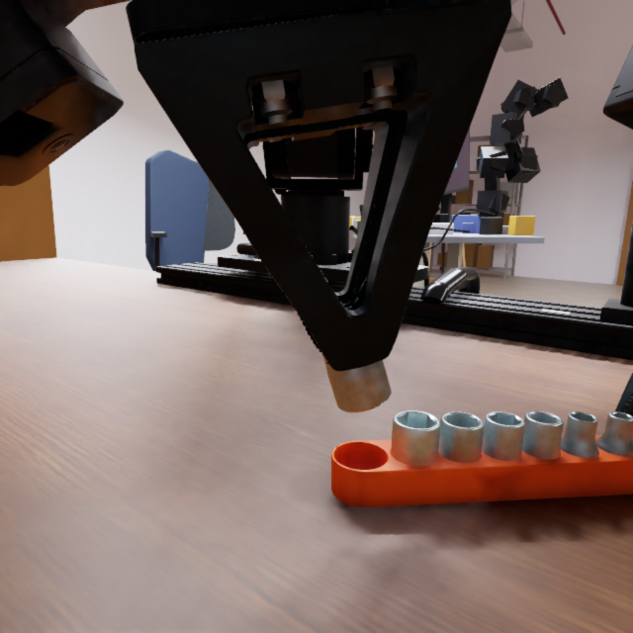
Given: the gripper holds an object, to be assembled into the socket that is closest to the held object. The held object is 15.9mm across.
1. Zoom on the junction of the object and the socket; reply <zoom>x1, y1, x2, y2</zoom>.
<zoom>260, 360, 460, 560</zoom>
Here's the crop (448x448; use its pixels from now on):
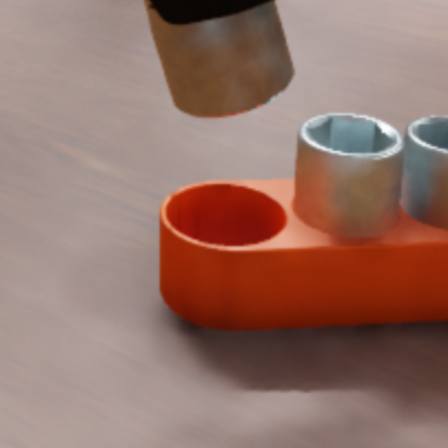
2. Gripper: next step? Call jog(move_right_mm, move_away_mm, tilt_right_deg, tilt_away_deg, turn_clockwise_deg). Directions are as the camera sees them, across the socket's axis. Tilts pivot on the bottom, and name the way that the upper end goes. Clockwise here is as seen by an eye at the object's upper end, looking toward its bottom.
jog(-0.5, 3.1, 17, 4, 0)
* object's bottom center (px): [234, 87]
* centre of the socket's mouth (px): [225, 213]
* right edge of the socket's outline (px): [286, 217]
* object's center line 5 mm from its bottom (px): [223, 52]
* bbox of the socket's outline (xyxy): [166, 184, 285, 245]
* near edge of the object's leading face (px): [234, 117]
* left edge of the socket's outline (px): [165, 208]
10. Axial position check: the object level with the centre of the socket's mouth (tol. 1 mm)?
no
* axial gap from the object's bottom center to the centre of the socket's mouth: 19 mm
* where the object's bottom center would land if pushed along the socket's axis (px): [228, 225]
